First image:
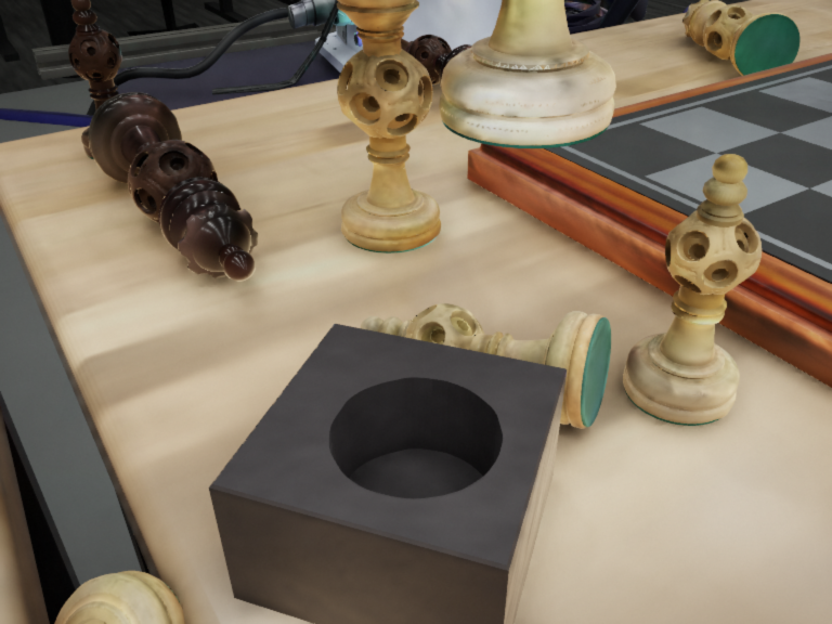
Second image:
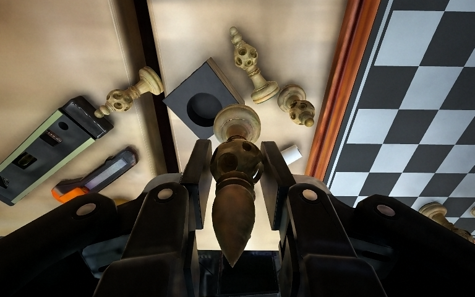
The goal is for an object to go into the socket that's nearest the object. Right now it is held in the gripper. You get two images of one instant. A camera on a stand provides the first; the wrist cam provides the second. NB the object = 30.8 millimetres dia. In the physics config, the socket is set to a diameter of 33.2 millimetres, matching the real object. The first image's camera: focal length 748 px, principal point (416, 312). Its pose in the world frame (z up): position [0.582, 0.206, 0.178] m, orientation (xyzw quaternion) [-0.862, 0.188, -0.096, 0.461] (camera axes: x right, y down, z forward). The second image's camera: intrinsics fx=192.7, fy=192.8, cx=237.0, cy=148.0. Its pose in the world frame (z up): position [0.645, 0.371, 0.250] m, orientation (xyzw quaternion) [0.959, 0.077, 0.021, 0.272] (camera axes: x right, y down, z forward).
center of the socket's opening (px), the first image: (415, 432)
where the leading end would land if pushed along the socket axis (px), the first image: (506, 354)
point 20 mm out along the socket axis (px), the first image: (414, 348)
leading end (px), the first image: (523, 118)
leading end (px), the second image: (237, 125)
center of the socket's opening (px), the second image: (204, 110)
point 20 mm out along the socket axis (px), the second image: (201, 119)
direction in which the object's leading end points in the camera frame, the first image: [0.01, 0.83, 0.55]
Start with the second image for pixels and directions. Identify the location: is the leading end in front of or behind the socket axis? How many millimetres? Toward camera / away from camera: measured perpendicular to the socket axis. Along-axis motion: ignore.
17.0 mm in front
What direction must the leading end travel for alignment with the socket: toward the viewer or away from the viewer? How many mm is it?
17.0 mm away
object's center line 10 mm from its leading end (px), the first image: (527, 61)
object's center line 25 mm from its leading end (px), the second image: (237, 144)
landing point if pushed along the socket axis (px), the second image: (237, 100)
